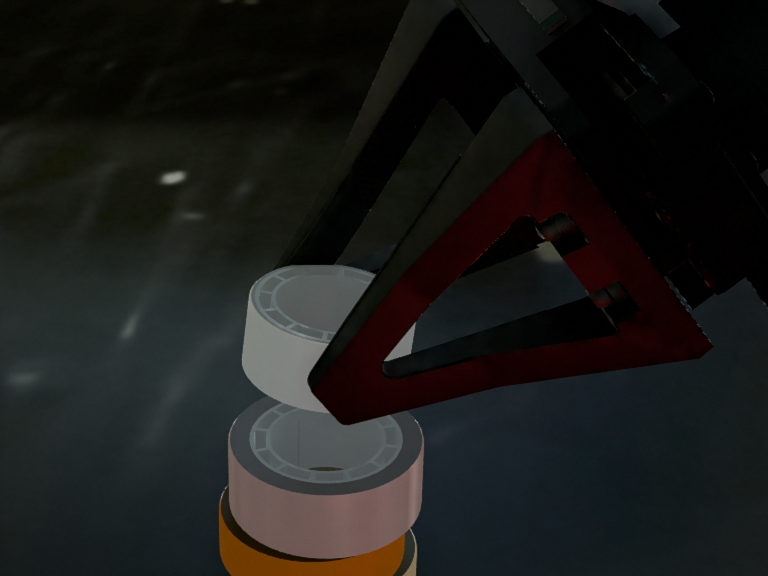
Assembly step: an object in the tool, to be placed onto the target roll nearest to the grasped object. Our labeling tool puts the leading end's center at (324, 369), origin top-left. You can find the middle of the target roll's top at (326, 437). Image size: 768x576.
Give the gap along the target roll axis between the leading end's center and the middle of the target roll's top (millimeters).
16 mm

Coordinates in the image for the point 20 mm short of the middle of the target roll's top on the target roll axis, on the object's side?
(327, 363)

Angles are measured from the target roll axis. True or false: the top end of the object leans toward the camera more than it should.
False

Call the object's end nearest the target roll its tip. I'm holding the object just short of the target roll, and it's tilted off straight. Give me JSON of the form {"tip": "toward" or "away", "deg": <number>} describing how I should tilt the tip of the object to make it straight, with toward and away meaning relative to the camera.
{"tip": "away", "deg": 2}

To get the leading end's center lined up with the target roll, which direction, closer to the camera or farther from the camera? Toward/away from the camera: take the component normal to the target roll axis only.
Closer

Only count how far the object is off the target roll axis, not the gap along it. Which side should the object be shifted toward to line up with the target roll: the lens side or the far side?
the lens side

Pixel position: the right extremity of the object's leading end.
(406, 377)

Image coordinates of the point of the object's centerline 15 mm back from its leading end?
(332, 310)

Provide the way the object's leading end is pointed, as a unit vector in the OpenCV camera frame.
[-0.13, 0.87, 0.47]

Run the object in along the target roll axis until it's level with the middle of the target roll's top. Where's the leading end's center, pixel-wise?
(323, 429)

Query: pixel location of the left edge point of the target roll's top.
(227, 436)

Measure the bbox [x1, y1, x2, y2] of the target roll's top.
[228, 383, 424, 496]

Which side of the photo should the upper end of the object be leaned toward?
The left.

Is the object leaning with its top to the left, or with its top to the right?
Top to the right

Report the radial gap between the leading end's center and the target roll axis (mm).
3 mm
